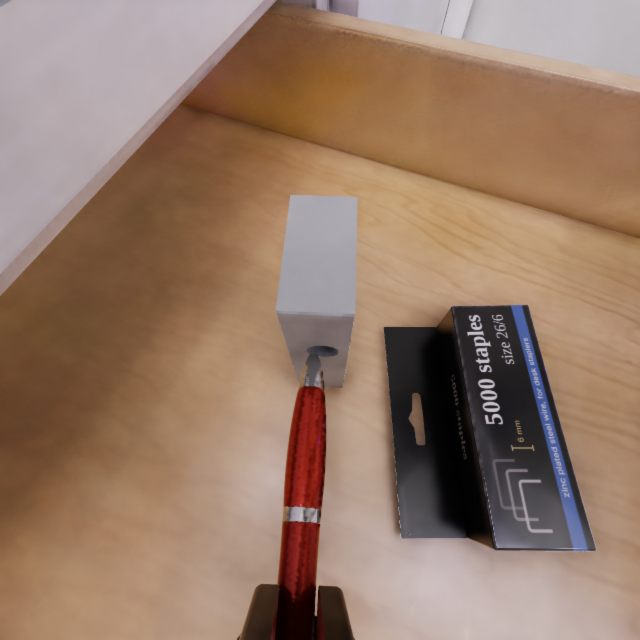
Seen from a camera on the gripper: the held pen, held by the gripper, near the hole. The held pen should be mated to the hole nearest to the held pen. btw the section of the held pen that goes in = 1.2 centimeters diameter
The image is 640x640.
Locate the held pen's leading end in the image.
[314, 354]
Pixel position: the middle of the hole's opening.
[322, 351]
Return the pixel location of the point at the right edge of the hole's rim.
[339, 352]
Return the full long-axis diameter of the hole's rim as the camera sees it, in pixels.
33 px
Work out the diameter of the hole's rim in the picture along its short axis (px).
11 px
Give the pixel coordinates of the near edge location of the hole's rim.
[323, 345]
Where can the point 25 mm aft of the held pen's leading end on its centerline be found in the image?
[309, 418]
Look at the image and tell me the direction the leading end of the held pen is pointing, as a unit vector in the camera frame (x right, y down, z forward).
[0.06, -0.83, 0.55]
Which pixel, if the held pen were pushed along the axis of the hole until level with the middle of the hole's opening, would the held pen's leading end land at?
[314, 348]
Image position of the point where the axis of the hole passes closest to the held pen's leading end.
[322, 357]
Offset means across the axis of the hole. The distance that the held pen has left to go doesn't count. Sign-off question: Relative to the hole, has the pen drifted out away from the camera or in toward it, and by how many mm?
In toward the camera, 3.4 mm
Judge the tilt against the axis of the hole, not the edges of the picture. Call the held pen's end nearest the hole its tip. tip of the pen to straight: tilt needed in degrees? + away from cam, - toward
-9.0°
